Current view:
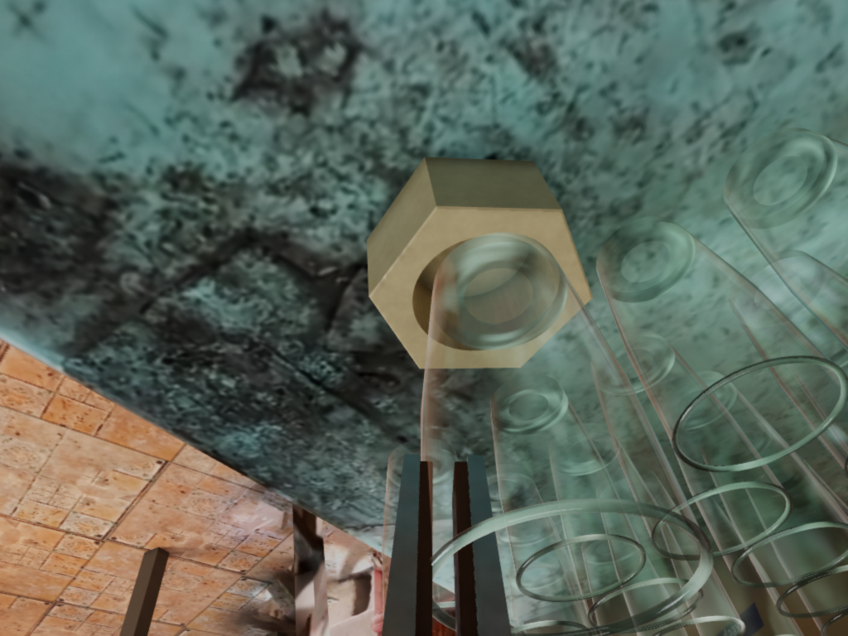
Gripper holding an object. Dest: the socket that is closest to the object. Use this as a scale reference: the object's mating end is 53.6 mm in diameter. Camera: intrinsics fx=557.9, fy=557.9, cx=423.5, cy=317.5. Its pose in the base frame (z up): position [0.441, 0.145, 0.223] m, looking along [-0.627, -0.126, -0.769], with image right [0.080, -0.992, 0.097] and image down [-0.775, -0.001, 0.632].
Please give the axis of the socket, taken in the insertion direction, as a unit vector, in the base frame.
[0.00, 0.00, -1.00]
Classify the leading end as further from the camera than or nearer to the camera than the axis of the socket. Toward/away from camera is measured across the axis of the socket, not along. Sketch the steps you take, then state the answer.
Leading end at x=496, y=286, socket at x=484, y=297
Gap along the axis ≈ 21.9 mm
Pushed straight in, it lands at x=485, y=253
Its miss has a component of 41.7 px nearer to the camera
Scale that way ≈ 2.0 px/mm
Offset = 41.7 / 2.0 = 20.8 mm
=> Nearer
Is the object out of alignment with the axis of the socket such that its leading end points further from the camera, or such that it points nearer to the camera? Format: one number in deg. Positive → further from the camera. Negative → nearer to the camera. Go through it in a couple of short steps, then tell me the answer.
Leading end at x=496, y=286
50 mm back along its center line: x=520, y=389
If it were straight, that would be at x=530, y=389
The difference has a component of 2.0 px nearer to the camera
At about 2.31 px/mm, that's 2.0 / 2.31 = 0.9 mm
Its rear end leans asin(0.9 / 50) = 1° that way, so its leading end points further from the camera
=> 1
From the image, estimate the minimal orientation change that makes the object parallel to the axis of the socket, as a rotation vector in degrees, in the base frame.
[3, 0, 0]
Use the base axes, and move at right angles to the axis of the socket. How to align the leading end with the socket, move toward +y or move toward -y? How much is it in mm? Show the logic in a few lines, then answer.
Move to the right ≈ -5.6 mm, along [0.38, -0.92, 0.00]
Move further from the camera ≈ 20.8 mm, along [-0.92, -0.38, 0.00]
y: -5.6 × -0.92 + 20.8 × -0.38 = -2.8 mm
=> -y, 2.8 mm
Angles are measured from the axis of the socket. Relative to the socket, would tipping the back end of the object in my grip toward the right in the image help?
Yes
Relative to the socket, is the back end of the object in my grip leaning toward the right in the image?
No
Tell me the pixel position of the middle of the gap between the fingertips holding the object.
x=442, y=480
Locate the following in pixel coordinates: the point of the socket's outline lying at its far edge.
x=499, y=346
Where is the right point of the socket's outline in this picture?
x=554, y=275
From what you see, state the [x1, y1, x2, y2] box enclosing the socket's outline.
[412, 235, 554, 350]
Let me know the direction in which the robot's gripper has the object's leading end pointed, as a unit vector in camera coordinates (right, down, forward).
[-0.04, -0.63, 0.77]
